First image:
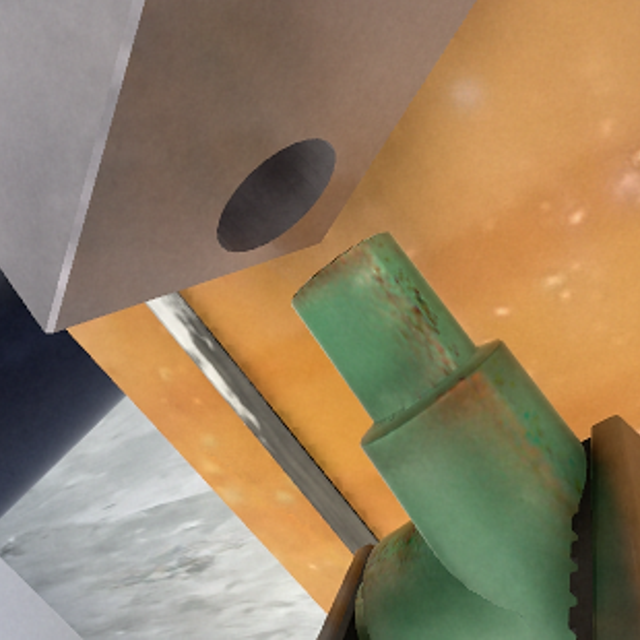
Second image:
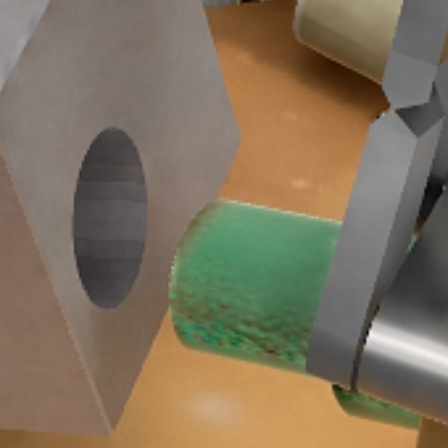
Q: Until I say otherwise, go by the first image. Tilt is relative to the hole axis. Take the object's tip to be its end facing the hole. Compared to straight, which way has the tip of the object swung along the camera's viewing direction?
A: Toward the camera

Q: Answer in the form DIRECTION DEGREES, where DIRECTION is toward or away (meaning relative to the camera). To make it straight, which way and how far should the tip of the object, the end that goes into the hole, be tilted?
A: away 6

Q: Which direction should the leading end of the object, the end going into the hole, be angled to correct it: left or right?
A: left

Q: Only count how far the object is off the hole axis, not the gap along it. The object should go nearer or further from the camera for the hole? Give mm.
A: Nearer, 6.6 mm.
